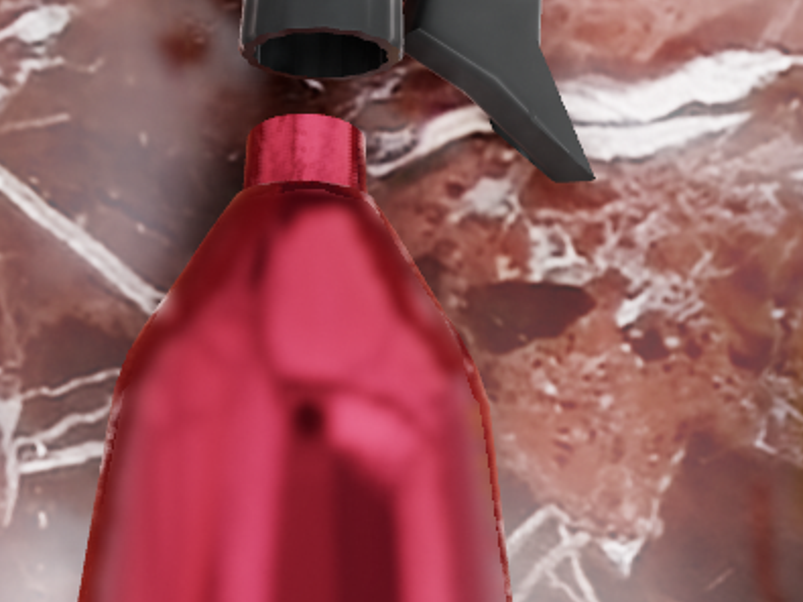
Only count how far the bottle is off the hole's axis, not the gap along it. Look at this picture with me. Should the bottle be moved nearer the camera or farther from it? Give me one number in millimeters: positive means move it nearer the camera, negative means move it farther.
+5.5 mm

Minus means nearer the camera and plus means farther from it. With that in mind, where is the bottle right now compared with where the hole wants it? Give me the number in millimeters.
+5.5 mm

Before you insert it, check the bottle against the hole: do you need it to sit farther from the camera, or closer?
Closer

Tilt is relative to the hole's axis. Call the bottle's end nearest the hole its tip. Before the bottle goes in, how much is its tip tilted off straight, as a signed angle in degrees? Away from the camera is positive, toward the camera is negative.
+18°

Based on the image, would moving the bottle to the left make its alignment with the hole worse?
Yes

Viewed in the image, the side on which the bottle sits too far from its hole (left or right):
Left

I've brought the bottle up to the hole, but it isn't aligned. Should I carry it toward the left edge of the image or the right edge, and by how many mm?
The right edge, 1.9 mm
